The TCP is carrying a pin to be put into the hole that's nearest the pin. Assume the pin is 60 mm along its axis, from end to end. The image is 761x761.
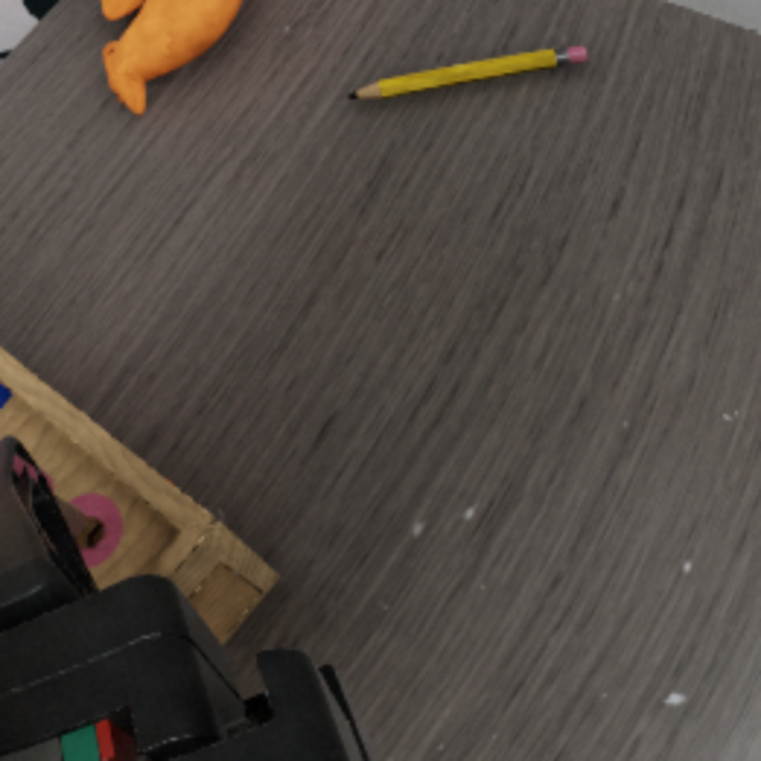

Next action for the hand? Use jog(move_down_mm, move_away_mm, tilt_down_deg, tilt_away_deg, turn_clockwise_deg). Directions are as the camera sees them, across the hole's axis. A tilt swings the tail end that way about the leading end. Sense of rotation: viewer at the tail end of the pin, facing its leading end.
jog(0.2, 2.8, -1, 6, 0)
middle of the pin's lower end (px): (77,524)
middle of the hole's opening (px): (86,530)
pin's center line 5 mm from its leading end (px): (69,520)
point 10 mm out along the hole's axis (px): (70,521)
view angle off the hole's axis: 30.3 degrees
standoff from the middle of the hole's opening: 10.8 mm
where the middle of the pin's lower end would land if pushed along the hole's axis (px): (94,534)
